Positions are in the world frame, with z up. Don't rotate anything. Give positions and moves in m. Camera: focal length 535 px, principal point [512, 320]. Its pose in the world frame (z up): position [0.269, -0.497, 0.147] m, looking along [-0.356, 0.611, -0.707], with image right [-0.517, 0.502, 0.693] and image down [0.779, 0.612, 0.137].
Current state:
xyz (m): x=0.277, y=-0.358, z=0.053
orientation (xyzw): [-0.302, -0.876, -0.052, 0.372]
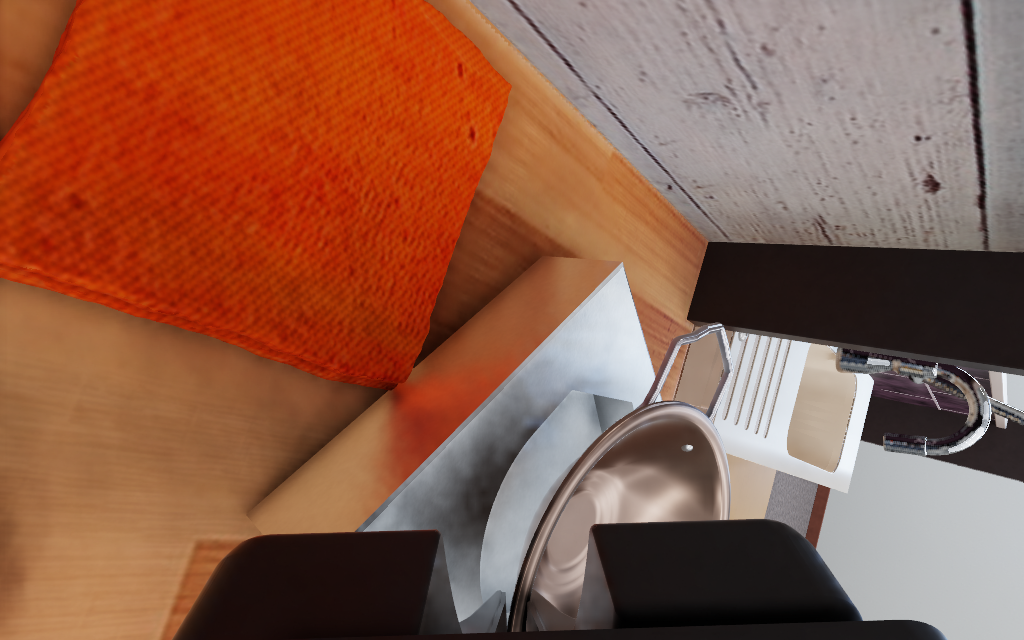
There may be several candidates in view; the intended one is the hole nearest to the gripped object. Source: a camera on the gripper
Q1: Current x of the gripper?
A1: 0.277 m

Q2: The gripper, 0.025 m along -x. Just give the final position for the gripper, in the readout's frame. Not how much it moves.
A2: x=0.252, y=-0.358, z=0.053
